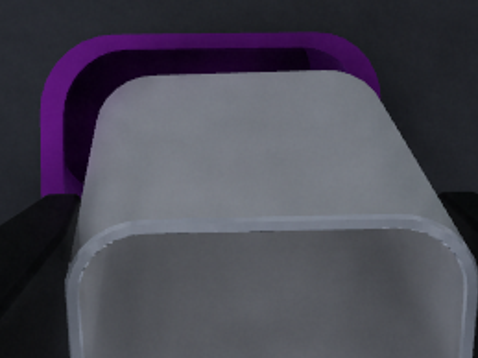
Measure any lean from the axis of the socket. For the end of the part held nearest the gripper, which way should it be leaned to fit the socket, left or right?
right
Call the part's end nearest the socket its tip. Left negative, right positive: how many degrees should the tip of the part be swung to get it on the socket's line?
-8°
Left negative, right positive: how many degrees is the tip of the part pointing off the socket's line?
8°
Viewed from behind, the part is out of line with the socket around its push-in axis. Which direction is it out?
Counterclockwise
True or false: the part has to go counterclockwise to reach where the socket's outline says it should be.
False.
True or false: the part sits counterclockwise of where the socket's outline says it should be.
True.
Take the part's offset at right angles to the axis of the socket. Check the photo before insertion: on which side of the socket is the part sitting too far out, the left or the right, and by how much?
The right, 3.0 mm
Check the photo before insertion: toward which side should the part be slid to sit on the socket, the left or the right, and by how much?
The left, 3.0 mm
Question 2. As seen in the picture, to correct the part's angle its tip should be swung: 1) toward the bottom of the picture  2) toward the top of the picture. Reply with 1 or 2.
1
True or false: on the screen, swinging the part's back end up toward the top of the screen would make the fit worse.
False
